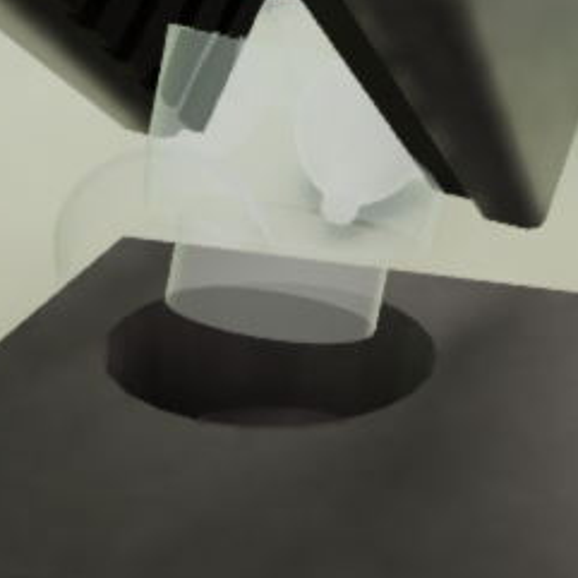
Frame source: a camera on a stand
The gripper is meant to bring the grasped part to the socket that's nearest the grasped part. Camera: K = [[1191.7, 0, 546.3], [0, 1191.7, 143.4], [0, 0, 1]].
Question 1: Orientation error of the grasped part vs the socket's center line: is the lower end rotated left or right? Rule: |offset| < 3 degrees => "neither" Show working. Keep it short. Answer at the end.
Lower end at [271, 313]
10 mm back along its center line: [299, 170]
If it were straight, that would be at [279, 174]
The difference has a component of 19.9 px right
At about 15.25 px/mm, that's 19.9 / 15.25 = 1.3 mm
Its tail end leans asin(1.3 / 10) = 7° that way, so its lower end points left
So: Left
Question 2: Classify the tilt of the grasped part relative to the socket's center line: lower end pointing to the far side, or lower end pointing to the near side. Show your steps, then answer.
If it were straight, the grasped part would be seen about 66° from end-on
It's seen about 77° from end-on
Its tail end leans 77 - 66 = 11° to the far side, so its lower end points to the near side
So: Near side
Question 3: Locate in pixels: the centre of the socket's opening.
[274, 345]
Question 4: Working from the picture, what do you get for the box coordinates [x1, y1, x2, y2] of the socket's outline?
[101, 282, 437, 427]
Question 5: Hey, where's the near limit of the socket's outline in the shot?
[270, 427]
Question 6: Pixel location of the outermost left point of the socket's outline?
[103, 342]
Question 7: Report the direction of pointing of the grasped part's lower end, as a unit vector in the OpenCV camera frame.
[-0.20, 0.98, 0.05]
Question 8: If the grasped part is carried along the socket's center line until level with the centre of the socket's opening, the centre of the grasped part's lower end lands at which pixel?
[270, 345]
